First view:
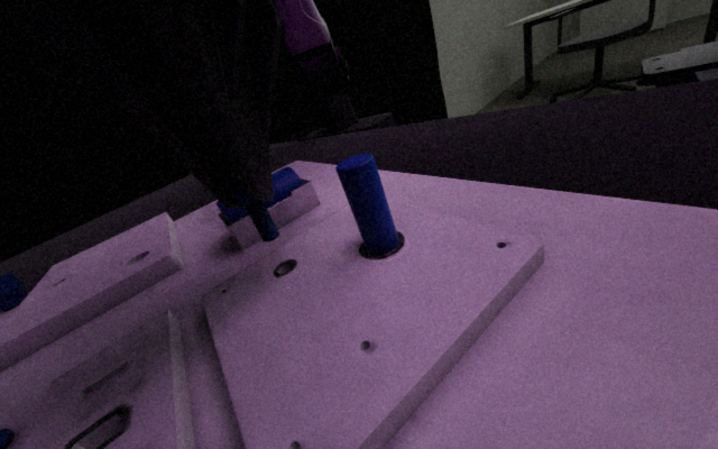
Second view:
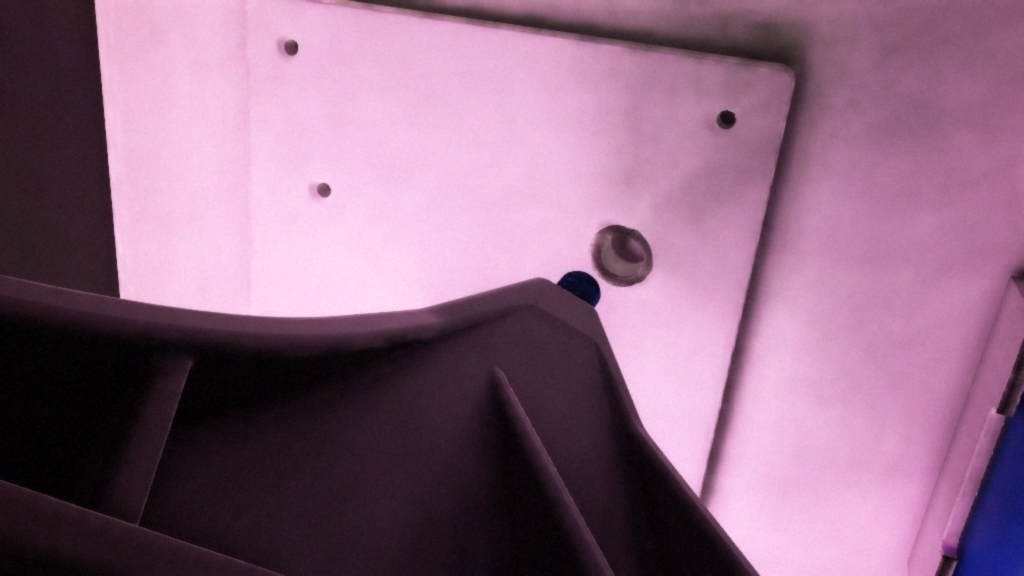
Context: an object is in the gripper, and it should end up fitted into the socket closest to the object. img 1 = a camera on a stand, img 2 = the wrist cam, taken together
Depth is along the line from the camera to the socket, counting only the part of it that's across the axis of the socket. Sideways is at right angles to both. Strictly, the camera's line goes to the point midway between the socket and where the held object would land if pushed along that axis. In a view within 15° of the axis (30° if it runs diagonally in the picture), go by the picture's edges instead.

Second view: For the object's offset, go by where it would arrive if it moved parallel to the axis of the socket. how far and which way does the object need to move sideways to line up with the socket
3 mm right
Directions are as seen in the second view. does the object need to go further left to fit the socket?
no
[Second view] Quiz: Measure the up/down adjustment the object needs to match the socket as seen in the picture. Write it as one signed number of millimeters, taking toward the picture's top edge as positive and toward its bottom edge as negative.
+1 mm
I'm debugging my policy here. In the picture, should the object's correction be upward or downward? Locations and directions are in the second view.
Upward
